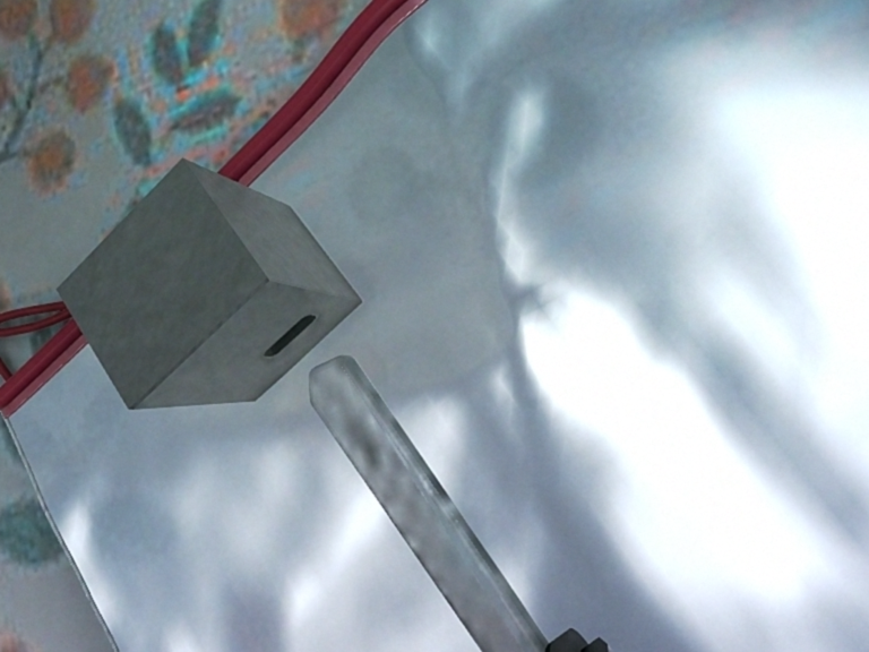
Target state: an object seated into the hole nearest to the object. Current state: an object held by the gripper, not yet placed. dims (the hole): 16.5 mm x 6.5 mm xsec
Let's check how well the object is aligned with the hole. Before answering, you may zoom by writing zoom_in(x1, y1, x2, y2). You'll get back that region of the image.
zoom_in(180, 230, 550, 600)
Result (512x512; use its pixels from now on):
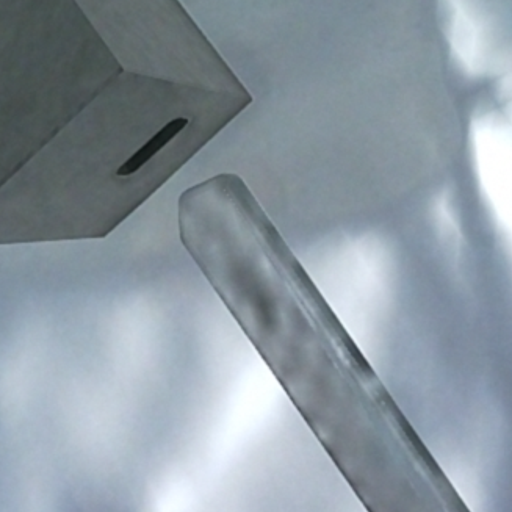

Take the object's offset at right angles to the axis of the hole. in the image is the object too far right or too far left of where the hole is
too far right

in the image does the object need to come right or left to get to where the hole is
left

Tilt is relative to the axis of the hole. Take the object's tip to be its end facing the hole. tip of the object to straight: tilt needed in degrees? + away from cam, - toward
+2°

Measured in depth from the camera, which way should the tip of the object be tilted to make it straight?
Away from the camera

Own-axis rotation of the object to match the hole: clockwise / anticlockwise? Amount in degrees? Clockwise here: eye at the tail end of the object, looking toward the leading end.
6° clockwise
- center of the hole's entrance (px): (152, 147)
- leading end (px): (192, 185)
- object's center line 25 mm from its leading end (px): (271, 298)
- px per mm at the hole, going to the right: 5.5
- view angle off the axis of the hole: 69°
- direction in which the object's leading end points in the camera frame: [-0.59, -0.78, 0.23]
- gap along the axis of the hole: 11 mm
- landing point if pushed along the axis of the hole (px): (159, 138)
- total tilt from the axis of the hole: 2°
